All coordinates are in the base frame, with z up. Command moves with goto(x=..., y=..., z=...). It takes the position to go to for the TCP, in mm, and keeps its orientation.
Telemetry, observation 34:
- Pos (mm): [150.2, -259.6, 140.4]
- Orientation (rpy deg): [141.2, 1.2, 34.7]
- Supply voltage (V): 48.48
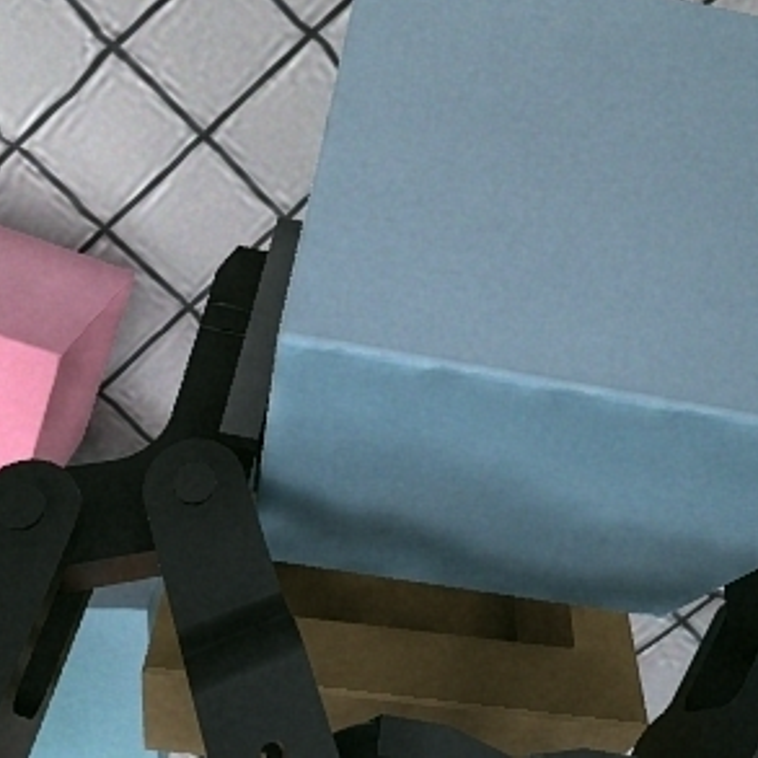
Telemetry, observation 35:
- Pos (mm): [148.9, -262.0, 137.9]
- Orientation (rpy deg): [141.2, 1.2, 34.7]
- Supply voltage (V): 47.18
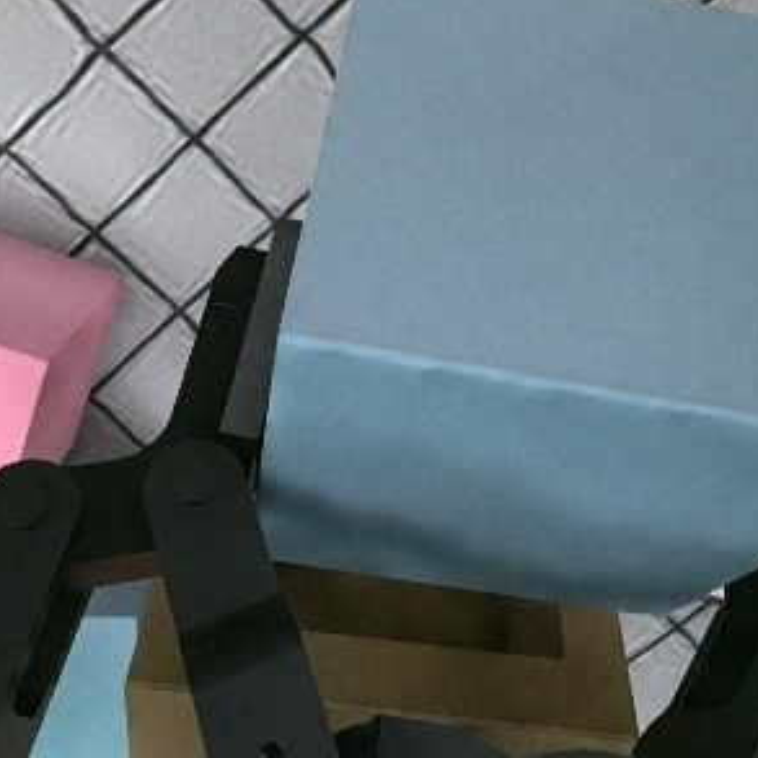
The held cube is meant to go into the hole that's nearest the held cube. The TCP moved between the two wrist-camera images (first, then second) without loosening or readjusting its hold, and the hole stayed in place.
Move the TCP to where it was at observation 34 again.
goto(x=150.2, y=-259.6, z=140.4)

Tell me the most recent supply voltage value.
47.18 V

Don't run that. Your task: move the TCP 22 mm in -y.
goto(x=148.9, y=-284.0, z=137.9)
